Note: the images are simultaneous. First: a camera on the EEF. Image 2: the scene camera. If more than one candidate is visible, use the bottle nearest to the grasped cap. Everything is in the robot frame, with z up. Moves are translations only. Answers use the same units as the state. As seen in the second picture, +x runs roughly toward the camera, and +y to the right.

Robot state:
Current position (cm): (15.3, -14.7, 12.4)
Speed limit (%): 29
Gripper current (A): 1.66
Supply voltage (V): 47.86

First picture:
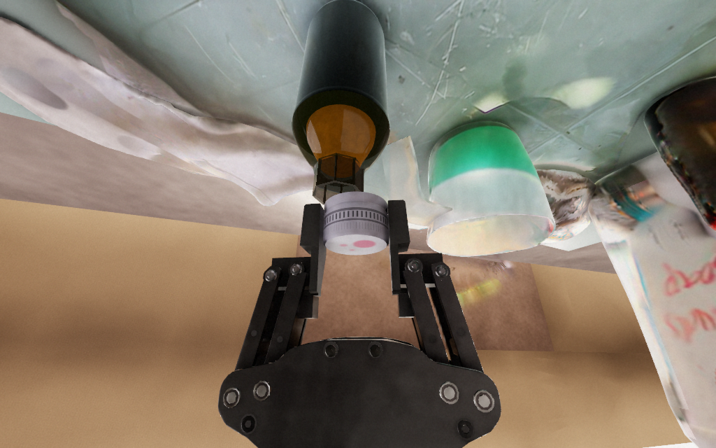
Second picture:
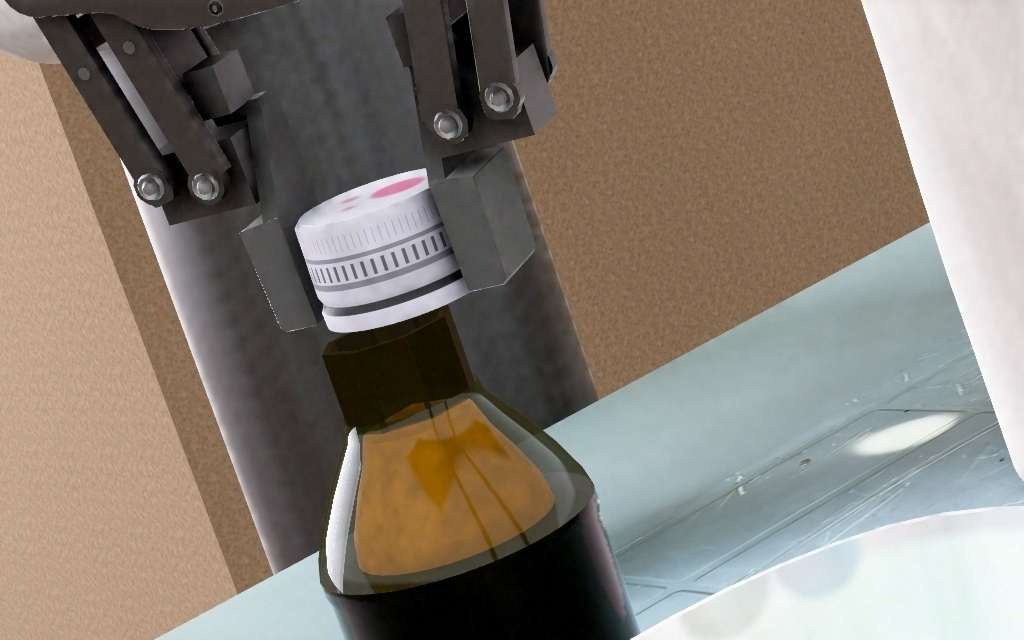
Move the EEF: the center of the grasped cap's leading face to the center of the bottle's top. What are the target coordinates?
(14.6, -15.2, 11.9)

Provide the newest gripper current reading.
1.66 A

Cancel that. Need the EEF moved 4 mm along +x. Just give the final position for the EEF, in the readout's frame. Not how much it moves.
(15.7, -14.7, 12.4)
